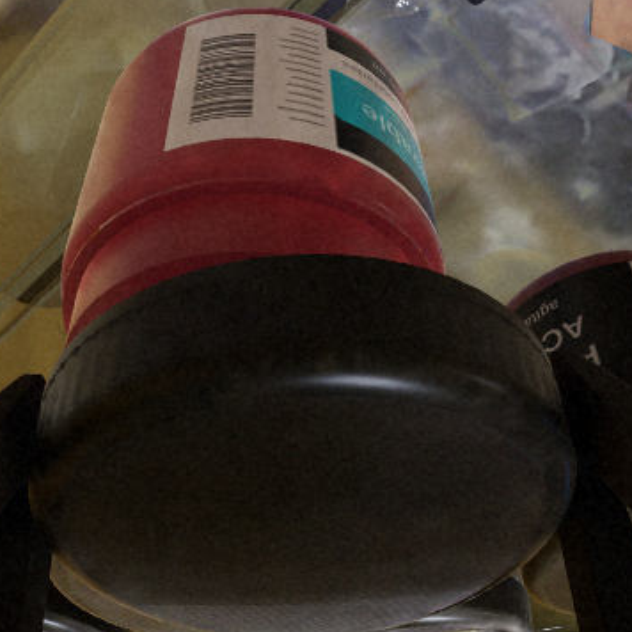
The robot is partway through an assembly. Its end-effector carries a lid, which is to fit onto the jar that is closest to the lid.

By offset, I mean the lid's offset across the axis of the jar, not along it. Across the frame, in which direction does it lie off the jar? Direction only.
right

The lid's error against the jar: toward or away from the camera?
Toward

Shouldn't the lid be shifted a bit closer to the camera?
No
